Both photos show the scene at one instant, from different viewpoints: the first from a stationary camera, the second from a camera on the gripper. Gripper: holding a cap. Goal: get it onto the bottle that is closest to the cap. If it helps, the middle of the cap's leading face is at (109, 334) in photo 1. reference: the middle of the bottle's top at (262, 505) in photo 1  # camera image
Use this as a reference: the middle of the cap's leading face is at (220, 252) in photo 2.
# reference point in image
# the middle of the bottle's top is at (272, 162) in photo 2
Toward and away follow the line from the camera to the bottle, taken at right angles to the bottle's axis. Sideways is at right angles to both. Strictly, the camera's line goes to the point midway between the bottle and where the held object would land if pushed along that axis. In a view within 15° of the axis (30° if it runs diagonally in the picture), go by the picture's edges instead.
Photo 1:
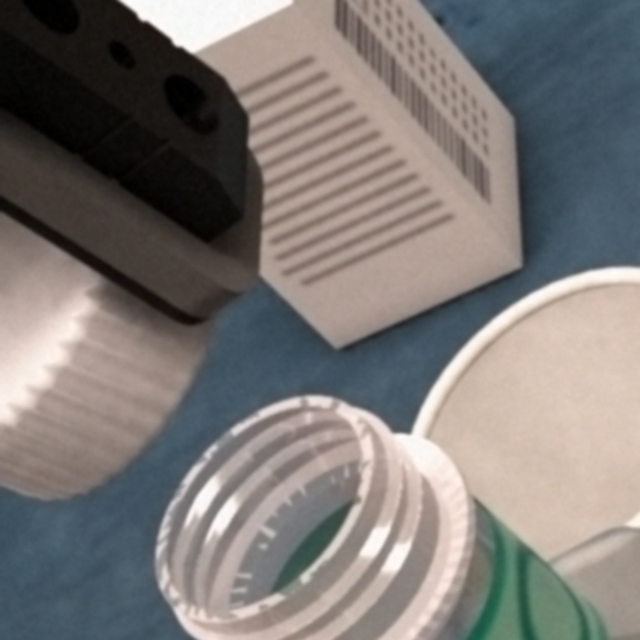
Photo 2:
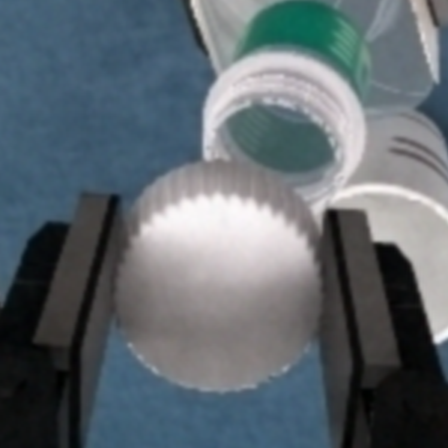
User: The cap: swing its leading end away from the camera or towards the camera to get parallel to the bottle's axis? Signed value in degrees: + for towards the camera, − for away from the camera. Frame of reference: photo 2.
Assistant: 10.0

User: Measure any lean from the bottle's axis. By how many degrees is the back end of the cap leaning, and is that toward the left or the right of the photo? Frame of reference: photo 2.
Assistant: 10.1°, toward the right.

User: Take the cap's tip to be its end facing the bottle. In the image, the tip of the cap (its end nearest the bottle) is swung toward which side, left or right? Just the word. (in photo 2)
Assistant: left
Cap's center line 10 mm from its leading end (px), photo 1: (27, 295)
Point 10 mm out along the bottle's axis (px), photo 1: (207, 459)
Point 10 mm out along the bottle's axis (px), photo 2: (263, 188)
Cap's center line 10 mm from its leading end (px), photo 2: (219, 284)
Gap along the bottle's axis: 32 mm
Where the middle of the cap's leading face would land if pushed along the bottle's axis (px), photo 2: (254, 159)
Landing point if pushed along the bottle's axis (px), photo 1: (291, 492)

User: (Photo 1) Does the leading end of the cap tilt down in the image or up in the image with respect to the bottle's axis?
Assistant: Up
